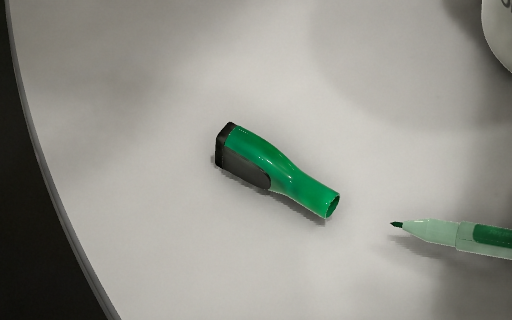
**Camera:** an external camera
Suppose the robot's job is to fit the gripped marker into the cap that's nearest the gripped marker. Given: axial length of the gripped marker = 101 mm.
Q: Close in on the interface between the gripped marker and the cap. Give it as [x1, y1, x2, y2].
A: [310, 110, 490, 290]
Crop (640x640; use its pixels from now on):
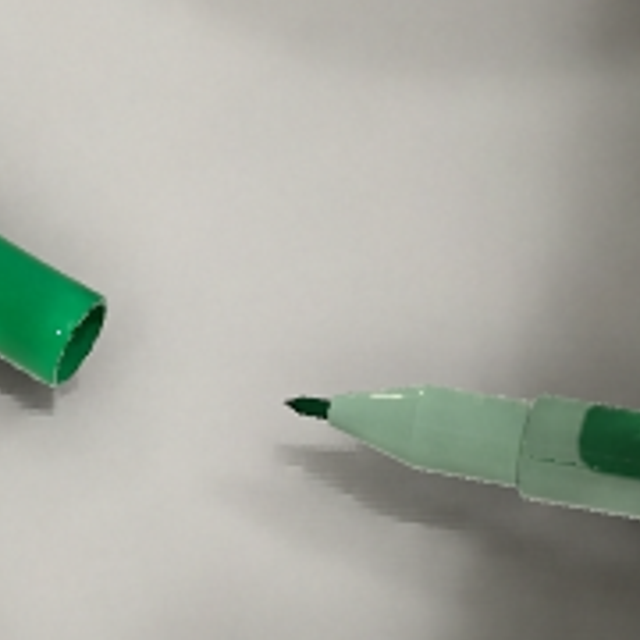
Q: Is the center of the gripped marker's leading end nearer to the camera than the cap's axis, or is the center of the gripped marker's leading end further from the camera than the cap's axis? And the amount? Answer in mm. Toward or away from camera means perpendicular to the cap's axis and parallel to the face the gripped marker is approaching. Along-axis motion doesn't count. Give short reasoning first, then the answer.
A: Leading end at (281, 401), cap at (80, 343)
Gap along the axis ≈ 20.9 mm
Pushed straight in, it lands at (101, 298)
Its miss has a component of 4.2 px nearer to the camera
Scale that way ≈ 2.51 px/mm
Offset = 4.2 / 2.51 = 1.7 mm
Final answer: 1.7 mm nearer
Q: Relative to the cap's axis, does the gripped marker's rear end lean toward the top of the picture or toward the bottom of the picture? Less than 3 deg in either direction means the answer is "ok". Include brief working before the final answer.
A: Leading end at (281, 401)
30 mm back along its center line: (583, 454)
If it were straight, that would be at (546, 553)
The difference has a component of 104.4 px toward the top of the picture
At about 10.4 px/mm, that's 104.4 / 10.4 = 10.0 mm
Its rear end leans asin(10.0 / 30) = 19° that way, so its leading end points toward the bottom of the picture
Final answer: Up
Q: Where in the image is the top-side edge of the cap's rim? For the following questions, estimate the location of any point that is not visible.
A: (103, 303)
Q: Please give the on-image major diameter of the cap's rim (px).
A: 90
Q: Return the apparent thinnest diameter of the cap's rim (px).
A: 22
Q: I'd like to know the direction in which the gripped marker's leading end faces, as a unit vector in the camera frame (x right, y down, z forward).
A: [-0.95, -0.16, 0.29]
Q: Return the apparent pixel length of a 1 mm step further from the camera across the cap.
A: 2.5
